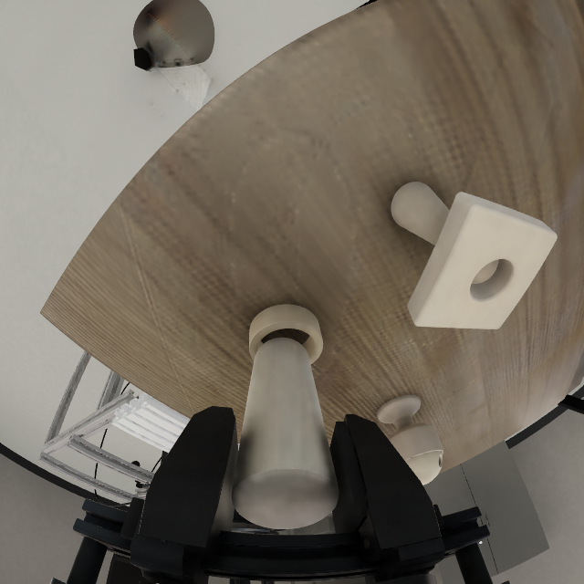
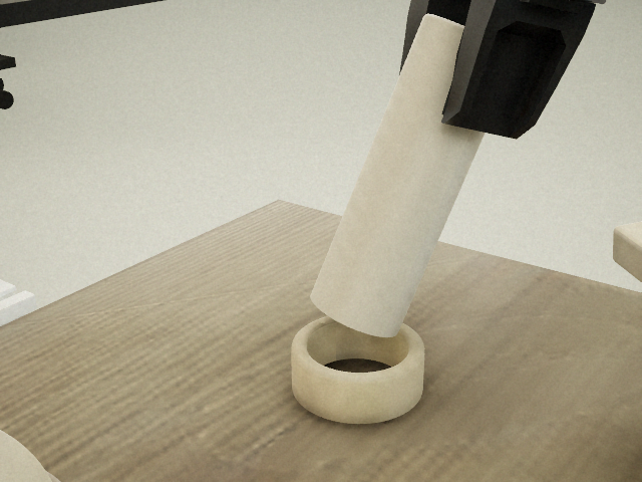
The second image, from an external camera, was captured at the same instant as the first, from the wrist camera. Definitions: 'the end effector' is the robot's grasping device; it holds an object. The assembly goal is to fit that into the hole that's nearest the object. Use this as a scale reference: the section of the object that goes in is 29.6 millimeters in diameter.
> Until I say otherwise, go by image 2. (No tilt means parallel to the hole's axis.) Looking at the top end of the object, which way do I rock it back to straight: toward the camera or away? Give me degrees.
Toward the camera, 10°

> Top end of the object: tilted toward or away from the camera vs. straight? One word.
away

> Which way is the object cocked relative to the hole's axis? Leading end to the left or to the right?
Left

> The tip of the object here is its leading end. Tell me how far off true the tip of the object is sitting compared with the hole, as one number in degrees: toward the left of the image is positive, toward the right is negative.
22°

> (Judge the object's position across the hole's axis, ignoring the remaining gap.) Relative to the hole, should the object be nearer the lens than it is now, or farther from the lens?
Nearer

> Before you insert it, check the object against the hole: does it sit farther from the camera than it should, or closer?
Farther

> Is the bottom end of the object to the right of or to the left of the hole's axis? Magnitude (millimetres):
1.3 mm left

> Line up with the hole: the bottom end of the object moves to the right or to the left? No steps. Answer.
Right
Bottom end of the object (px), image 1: [281, 362]
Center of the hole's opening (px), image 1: [286, 350]
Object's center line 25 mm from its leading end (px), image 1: [283, 386]
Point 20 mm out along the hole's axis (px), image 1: [289, 379]
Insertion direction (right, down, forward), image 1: [-0.09, -0.58, 0.81]
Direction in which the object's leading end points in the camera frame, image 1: [-0.06, -0.20, 0.98]
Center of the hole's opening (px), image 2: [357, 343]
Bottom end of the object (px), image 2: [354, 313]
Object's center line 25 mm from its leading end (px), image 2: [385, 241]
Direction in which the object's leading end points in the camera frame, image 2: [-0.38, 0.90, 0.23]
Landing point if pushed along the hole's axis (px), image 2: [353, 338]
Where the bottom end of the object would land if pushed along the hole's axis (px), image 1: [280, 351]

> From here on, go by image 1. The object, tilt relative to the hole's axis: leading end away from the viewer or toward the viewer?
Away
